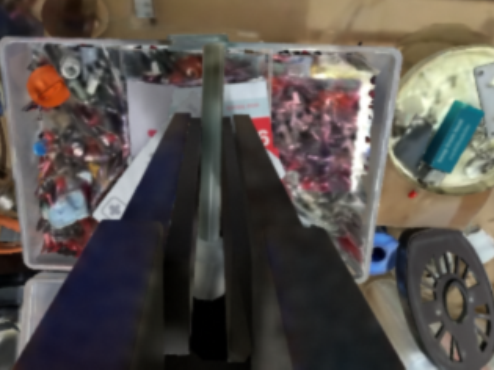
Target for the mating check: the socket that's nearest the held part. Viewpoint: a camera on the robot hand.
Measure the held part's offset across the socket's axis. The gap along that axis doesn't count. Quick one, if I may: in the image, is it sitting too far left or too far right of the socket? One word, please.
left

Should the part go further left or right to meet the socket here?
right

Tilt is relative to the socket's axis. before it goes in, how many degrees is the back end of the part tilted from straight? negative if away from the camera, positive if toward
-8.2°

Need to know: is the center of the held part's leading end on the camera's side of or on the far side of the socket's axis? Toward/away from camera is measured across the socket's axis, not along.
Far side
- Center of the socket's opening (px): (213, 326)
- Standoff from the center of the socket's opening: 5.6 mm
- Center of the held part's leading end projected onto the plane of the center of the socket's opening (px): (204, 306)
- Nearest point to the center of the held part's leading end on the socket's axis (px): (214, 306)
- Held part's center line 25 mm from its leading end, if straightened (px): (210, 194)
